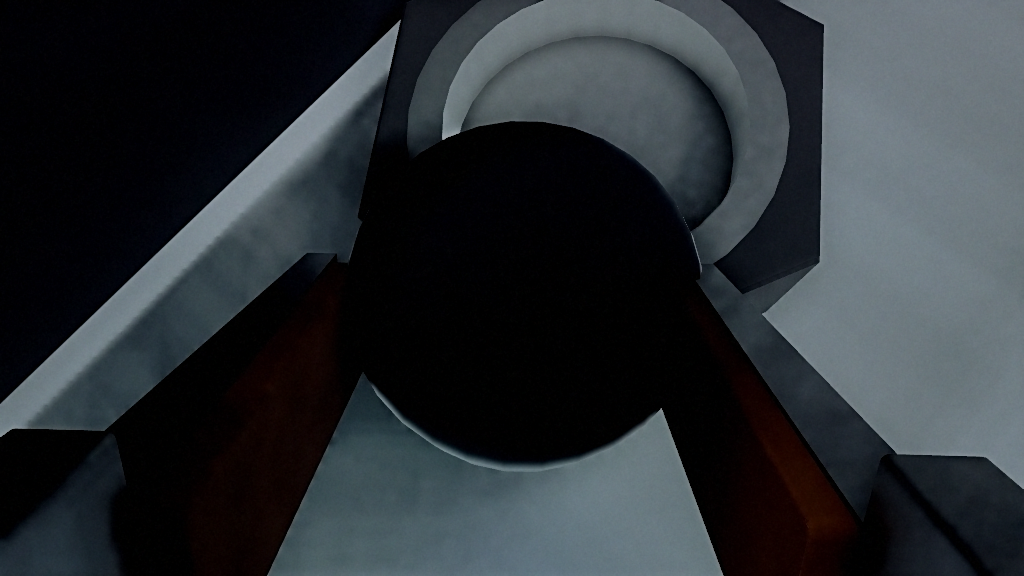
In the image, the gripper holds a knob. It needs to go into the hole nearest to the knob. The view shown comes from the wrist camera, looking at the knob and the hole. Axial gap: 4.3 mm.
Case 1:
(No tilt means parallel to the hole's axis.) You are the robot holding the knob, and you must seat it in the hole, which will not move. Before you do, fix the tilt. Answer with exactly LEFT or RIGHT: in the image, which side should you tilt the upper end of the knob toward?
LEFT

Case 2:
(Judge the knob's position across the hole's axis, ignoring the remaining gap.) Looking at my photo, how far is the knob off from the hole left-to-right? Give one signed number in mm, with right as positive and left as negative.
-13 mm

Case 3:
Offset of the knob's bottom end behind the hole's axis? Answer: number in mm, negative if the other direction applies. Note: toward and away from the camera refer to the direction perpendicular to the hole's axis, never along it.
-33

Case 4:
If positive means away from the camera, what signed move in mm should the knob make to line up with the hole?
+33 mm

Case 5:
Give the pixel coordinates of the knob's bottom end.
x=522, y=315

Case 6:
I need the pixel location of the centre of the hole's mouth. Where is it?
x=592, y=118

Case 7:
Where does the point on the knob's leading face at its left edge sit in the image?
x=370, y=323

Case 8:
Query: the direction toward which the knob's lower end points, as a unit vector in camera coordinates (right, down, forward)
[0.00, 0.29, 0.96]

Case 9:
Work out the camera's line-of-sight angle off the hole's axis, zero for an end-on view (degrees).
31 degrees

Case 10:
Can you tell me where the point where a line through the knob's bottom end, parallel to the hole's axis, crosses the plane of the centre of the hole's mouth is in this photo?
x=524, y=322

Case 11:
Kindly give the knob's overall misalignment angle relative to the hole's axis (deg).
6 degrees

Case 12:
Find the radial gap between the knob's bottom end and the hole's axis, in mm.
36 mm
